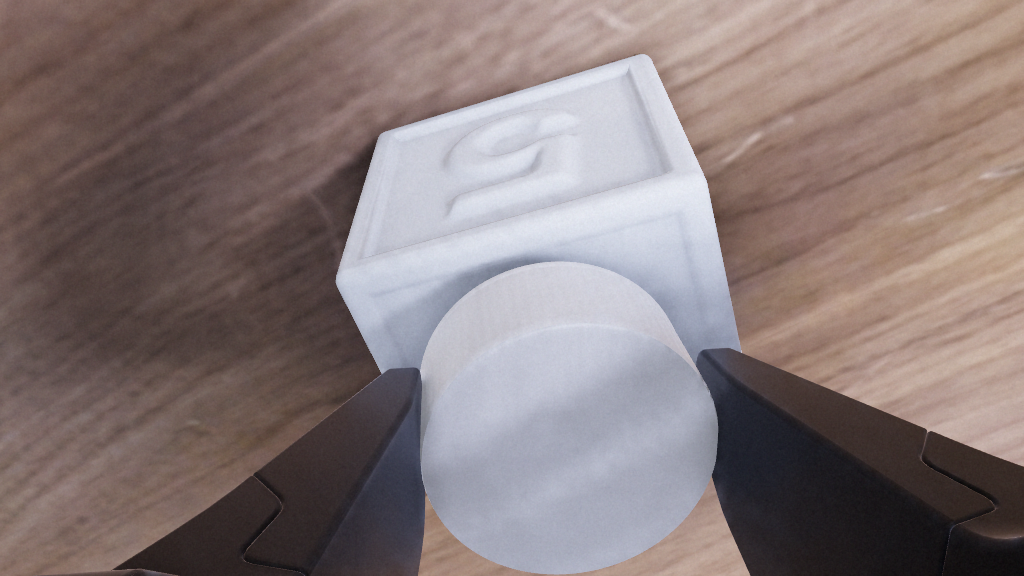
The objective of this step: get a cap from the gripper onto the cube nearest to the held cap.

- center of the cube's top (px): [563, 374]
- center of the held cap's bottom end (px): [551, 383]
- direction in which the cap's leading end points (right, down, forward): [-0.09, -0.40, 0.91]
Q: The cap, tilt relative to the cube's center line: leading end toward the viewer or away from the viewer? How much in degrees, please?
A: 9° away
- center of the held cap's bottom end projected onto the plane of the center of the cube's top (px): [549, 346]
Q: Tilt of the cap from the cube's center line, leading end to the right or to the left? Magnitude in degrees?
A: 6° left
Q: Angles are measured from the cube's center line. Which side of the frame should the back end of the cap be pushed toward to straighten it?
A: Left
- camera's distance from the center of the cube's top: 12.9 cm
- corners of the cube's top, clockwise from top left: [328, 278], [707, 173], [764, 456], [455, 525]
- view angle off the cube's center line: 39°
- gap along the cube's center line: 8.5 mm
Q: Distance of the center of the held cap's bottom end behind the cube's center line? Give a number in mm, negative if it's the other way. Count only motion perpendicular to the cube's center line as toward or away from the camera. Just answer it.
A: -5.6
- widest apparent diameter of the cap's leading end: 264 px
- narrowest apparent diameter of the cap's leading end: 227 px
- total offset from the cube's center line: 5.8 mm
